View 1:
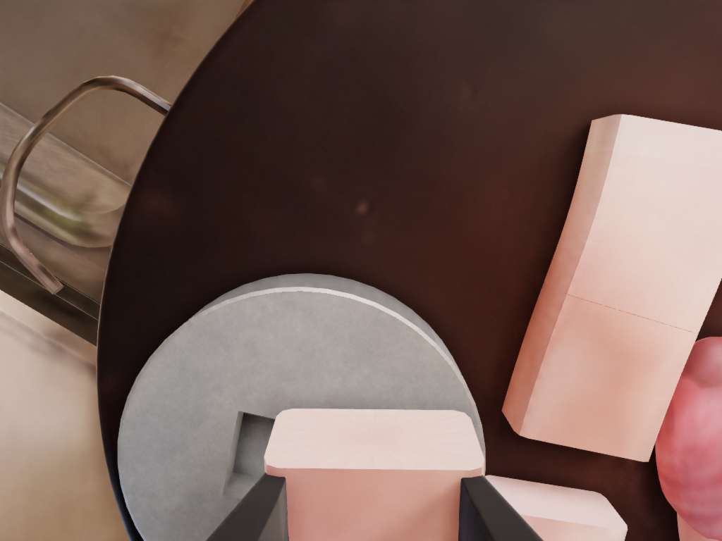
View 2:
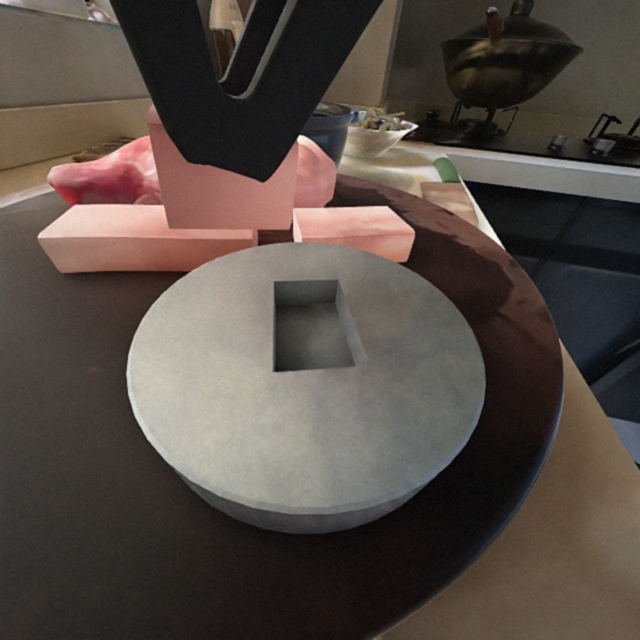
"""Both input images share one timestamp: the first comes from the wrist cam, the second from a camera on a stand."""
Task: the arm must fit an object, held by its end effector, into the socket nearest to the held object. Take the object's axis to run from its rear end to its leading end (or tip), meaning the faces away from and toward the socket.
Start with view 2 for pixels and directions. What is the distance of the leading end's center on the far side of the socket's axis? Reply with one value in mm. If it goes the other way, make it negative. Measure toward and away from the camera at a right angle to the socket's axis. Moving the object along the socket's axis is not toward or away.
15.1

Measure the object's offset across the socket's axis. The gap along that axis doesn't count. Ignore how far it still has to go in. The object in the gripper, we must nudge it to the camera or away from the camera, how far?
To the camera, 15.1 mm.

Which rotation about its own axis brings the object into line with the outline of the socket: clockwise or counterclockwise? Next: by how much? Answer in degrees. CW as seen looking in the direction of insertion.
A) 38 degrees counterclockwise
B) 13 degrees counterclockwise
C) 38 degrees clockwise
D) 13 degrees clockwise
D

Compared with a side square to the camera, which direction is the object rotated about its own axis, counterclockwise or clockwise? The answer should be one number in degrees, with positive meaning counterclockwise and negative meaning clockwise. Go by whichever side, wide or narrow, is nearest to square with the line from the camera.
6

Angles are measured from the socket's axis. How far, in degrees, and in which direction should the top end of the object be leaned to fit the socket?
7° to the left

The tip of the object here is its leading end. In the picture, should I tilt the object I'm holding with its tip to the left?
No

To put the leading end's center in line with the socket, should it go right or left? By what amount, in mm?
23.0 mm right

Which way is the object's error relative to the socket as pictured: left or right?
Left

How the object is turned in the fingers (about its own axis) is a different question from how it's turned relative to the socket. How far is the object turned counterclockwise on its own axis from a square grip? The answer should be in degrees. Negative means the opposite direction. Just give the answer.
1
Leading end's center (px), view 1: [373, 459]
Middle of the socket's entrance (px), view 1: [301, 467]
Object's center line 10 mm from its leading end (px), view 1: [374, 491]
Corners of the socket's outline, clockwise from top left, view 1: [237, 410], [382, 440], [362, 522], [222, 494]
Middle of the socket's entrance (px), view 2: [313, 317]
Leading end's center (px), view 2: [223, 201]
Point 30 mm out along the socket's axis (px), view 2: [319, 223]
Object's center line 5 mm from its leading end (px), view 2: [222, 180]
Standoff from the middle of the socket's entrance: 29.7 mm
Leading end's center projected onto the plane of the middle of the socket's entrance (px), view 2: [239, 291]
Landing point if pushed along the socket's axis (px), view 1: [371, 400]
